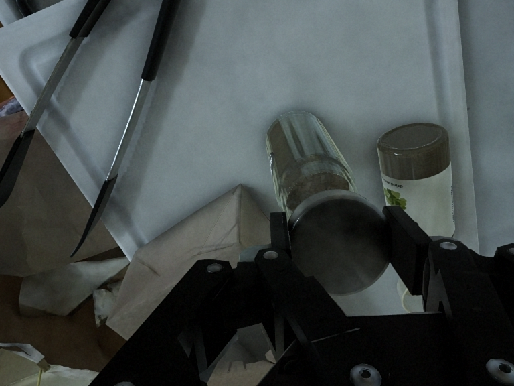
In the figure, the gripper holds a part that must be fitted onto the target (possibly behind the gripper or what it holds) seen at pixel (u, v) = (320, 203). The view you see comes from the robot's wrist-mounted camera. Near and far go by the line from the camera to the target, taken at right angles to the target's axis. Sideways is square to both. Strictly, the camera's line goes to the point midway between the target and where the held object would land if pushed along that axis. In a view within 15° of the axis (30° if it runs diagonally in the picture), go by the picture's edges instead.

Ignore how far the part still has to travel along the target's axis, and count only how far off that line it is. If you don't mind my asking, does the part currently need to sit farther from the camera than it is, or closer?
closer

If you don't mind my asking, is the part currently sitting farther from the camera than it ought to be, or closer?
farther

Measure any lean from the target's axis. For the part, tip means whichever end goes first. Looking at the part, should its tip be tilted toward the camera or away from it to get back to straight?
toward

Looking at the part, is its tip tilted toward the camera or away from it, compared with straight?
away
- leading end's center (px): x=334, y=238
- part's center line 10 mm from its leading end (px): x=339, y=245
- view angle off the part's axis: 20°
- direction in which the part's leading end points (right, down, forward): [0.01, -0.18, 0.98]
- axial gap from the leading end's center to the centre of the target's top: 26.4 mm
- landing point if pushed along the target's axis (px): x=322, y=207
